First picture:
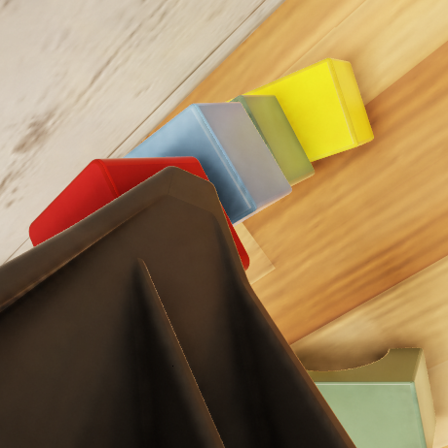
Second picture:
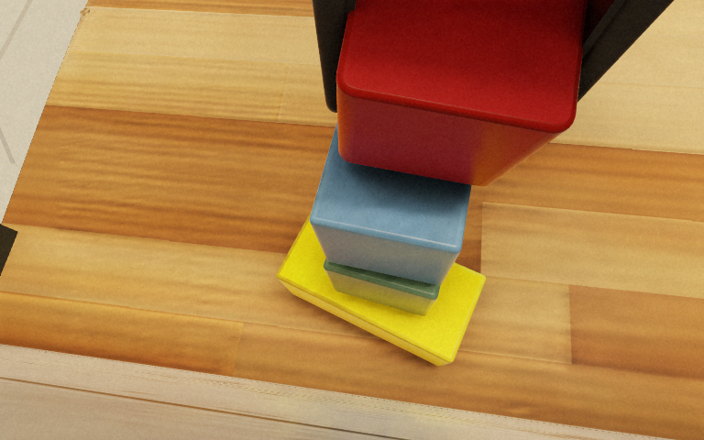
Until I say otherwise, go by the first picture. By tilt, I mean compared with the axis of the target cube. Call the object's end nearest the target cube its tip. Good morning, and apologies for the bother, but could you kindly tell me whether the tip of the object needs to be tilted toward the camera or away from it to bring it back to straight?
Away
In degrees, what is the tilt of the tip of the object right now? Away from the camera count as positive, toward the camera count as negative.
-9°
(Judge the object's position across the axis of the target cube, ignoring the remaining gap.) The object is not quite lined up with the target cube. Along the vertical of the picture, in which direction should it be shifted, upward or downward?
Upward
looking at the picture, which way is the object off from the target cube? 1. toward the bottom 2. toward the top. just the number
1
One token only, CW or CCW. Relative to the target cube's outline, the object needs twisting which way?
CW
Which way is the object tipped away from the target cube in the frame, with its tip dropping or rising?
dropping
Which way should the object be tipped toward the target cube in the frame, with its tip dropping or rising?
rising
